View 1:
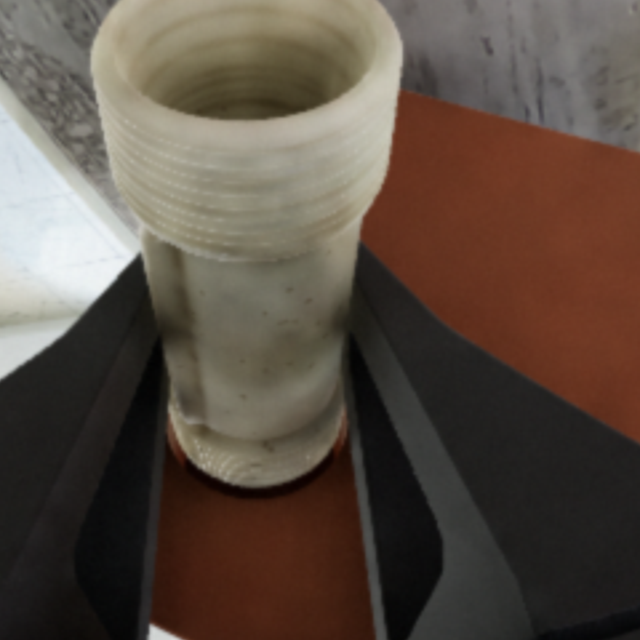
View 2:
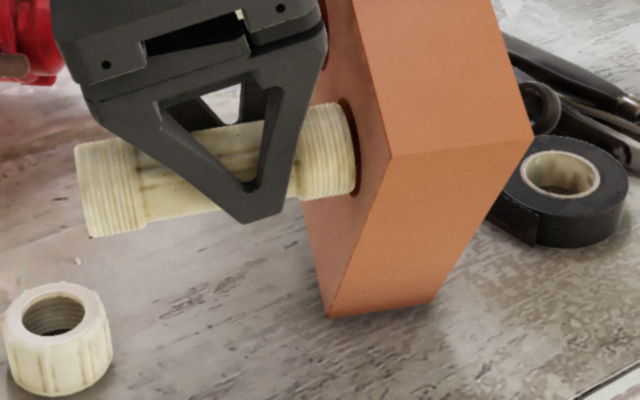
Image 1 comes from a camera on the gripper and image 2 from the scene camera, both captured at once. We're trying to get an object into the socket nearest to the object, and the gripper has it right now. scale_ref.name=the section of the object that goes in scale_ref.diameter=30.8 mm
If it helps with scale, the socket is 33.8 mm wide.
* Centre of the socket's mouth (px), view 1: (256, 415)
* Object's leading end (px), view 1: (257, 414)
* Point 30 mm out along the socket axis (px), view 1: (252, 348)
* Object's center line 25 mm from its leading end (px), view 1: (255, 351)
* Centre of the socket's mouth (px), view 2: (347, 147)
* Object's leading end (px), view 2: (344, 147)
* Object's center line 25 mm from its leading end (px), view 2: (271, 159)
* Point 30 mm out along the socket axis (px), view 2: (259, 158)
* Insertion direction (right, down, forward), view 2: [0.97, -0.13, 0.20]
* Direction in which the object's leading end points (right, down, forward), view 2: [0.97, -0.17, 0.15]
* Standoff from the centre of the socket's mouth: 1 mm
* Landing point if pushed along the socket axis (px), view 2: (347, 146)
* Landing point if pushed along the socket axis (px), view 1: (257, 416)
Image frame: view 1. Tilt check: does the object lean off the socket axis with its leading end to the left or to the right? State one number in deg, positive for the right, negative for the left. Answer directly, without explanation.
-1
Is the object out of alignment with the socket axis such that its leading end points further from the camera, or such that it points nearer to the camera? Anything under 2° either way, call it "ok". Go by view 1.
Nearer
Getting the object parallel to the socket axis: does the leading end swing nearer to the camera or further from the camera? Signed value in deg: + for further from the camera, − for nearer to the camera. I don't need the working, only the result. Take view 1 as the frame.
3
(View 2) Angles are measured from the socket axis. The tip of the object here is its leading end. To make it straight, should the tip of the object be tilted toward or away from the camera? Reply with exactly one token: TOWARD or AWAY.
AWAY
